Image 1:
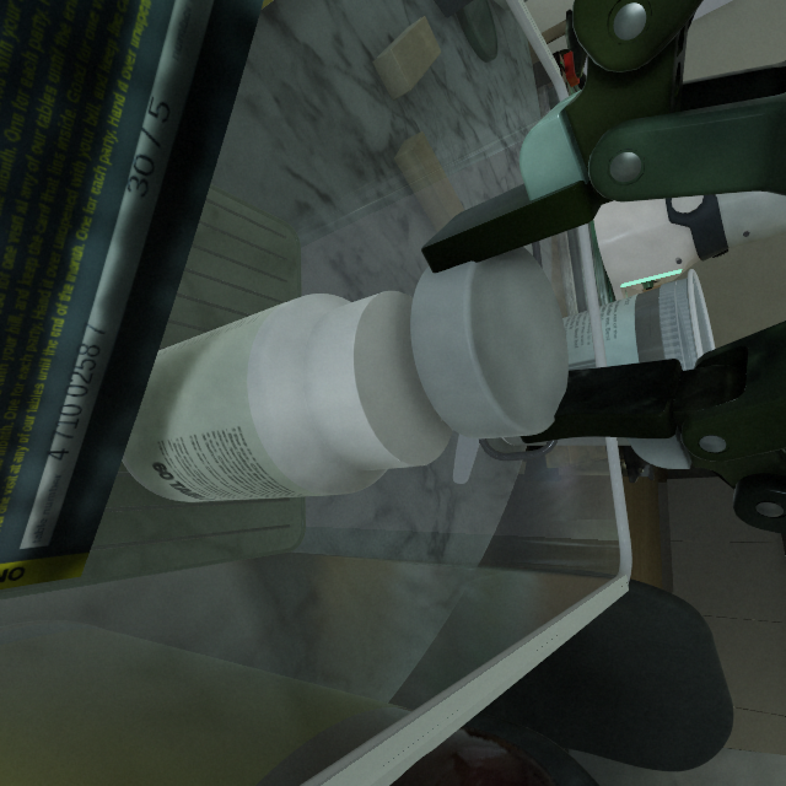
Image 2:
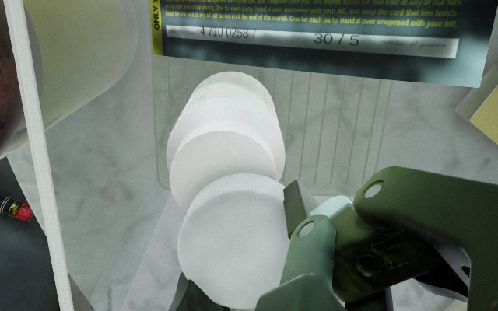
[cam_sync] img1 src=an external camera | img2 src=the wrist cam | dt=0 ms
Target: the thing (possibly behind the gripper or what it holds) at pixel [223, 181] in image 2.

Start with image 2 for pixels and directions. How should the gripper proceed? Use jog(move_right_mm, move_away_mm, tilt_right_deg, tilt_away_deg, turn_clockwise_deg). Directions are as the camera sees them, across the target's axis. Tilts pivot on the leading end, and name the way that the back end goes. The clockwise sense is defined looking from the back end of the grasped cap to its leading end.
jog(-9.7, -17.5, 2, 6, 0)
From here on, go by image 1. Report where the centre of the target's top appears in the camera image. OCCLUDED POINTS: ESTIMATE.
(412, 377)
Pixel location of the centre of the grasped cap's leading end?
(470, 347)
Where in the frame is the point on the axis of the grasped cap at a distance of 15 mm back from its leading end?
(523, 335)
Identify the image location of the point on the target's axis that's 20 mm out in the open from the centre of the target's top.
(491, 360)
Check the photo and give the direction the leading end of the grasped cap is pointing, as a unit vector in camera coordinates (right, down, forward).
[-0.73, 0.13, 0.67]
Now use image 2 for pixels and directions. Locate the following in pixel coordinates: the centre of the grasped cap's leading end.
(246, 231)
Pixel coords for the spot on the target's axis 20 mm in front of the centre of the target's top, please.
(219, 208)
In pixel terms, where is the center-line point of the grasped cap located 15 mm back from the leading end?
(244, 251)
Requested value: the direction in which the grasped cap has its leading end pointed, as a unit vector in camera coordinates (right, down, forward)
[0.03, -0.27, 0.96]
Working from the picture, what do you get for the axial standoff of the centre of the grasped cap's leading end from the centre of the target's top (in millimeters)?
6.4 mm
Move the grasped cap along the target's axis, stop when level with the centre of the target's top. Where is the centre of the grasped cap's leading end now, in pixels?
(245, 222)
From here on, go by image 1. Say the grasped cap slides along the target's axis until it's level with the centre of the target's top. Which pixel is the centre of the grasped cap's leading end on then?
(448, 352)
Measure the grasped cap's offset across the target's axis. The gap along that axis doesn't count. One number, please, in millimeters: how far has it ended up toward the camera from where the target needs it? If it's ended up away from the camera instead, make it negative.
-19.6 mm
